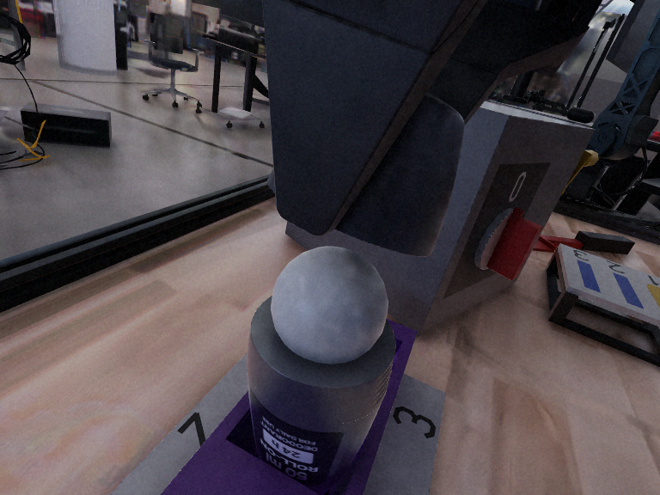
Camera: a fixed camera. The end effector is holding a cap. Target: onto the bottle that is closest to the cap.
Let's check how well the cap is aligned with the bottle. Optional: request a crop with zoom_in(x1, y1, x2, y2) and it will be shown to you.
zoom_in(210, 70, 510, 370)
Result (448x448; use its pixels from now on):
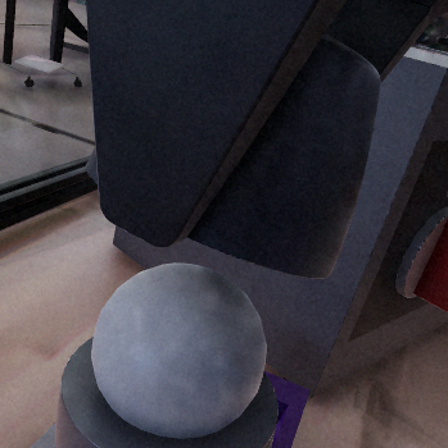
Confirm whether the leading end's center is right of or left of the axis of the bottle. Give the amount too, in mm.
left, 1 mm
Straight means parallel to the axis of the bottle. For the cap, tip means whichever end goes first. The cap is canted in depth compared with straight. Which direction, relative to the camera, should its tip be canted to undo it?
Away from the camera
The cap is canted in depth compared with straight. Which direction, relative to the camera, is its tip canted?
Toward the camera
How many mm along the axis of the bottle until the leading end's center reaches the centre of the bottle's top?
12 mm
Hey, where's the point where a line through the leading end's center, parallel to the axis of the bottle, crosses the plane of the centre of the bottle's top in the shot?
(194, 274)
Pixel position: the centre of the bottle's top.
(197, 276)
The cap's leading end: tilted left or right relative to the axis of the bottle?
left
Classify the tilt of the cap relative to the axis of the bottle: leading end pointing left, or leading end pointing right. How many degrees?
left, 9.5 degrees
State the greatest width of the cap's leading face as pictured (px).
268 px
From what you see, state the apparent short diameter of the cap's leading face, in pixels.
47 px
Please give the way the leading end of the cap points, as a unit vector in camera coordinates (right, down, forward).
[-0.39, 0.88, 0.27]
